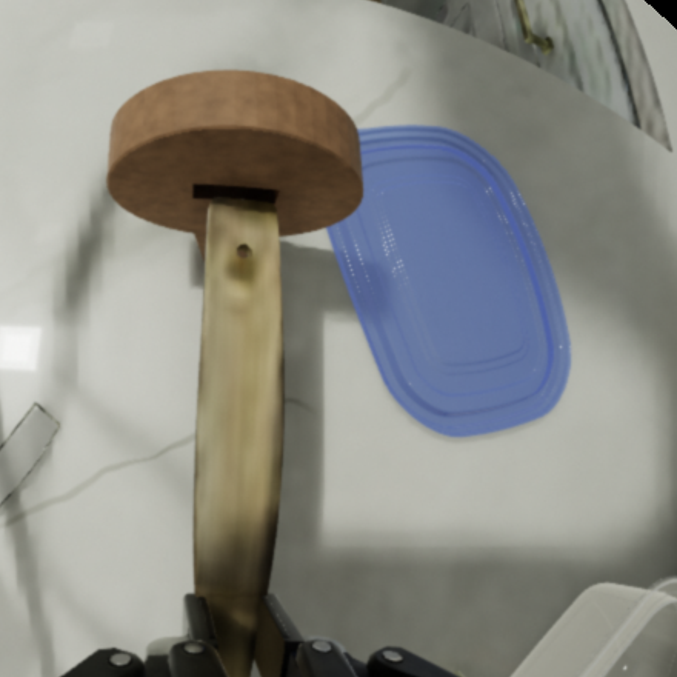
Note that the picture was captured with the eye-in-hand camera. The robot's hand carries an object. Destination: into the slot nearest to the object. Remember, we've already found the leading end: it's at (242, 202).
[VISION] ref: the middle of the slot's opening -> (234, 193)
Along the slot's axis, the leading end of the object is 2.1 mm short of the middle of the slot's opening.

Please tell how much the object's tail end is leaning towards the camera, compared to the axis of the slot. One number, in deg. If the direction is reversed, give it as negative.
1
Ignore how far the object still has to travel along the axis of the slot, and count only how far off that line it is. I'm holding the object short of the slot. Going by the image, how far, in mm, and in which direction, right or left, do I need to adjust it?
2.5 mm, left
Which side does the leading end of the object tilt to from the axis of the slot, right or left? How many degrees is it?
1° right
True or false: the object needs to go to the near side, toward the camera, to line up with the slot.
True
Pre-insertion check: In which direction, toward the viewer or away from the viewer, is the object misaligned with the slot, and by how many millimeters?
Away from the viewer, 2.1 mm
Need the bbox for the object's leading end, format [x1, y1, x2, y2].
[210, 194, 275, 210]
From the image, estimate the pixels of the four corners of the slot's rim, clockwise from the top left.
(192, 183), (279, 190), (274, 204), (192, 198)
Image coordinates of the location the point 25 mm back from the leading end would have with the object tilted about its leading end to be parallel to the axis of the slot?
(242, 270)
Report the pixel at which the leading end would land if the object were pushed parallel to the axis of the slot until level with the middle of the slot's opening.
(242, 196)
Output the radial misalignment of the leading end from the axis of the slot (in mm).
3.3
